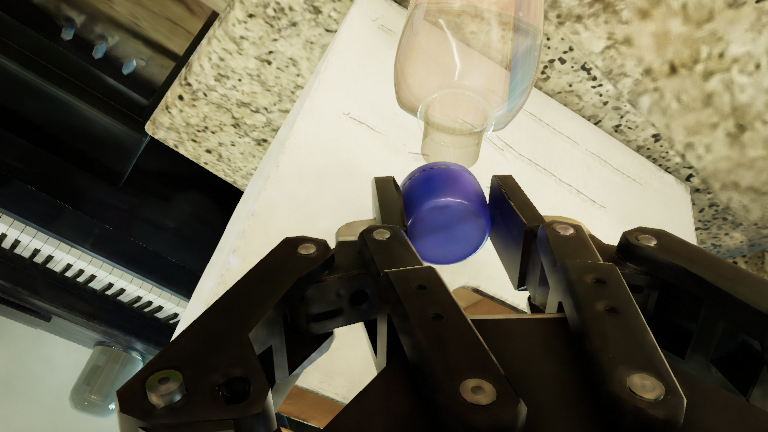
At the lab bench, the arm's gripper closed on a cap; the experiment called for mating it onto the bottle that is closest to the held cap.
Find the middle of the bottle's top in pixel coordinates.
[449, 152]

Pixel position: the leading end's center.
[437, 196]

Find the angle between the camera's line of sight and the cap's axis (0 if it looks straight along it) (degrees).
36 degrees

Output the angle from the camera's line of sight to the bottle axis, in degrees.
46 degrees

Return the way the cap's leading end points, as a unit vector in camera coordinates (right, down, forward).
[-0.06, -0.60, 0.80]

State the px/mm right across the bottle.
2.6

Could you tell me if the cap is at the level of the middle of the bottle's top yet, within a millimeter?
No

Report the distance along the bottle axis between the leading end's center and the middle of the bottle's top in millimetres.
27.4 mm

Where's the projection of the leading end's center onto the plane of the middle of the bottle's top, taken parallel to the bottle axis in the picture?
[447, 141]

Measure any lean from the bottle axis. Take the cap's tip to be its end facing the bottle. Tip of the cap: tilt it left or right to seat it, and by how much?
Right by 14°

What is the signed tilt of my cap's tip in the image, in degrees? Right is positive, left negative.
-14°

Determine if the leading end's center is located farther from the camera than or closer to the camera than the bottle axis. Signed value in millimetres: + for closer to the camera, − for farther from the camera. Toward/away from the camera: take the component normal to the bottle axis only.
6.0

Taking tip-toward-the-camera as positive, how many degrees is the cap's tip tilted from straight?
-18 degrees

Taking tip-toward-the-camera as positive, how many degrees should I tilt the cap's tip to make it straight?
18 degrees
